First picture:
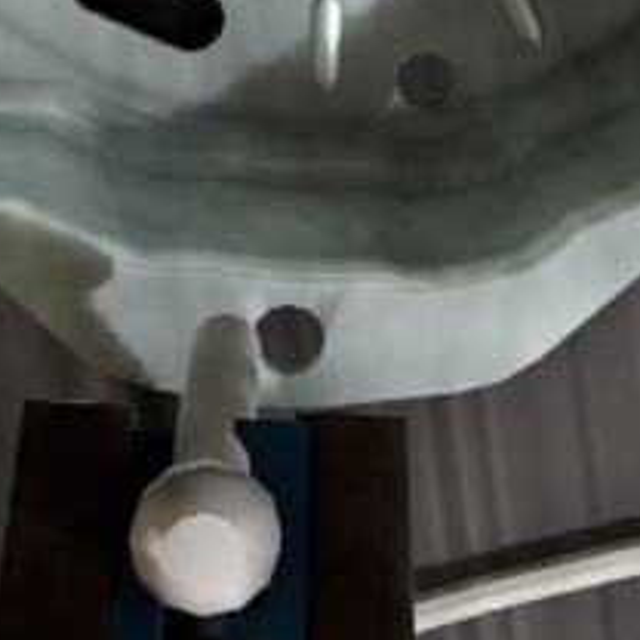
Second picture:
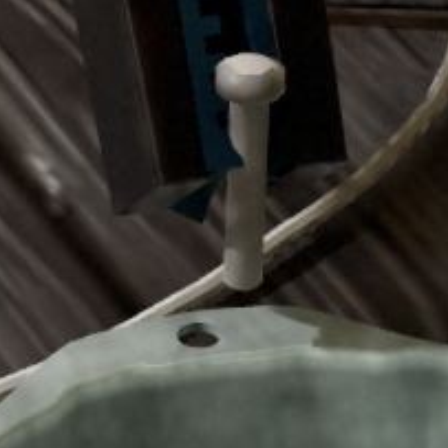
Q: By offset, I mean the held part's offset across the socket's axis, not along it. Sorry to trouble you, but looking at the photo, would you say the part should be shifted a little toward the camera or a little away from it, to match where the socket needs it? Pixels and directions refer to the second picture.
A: away

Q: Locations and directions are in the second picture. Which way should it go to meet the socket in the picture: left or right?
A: Left

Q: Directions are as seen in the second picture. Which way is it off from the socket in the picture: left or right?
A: Right
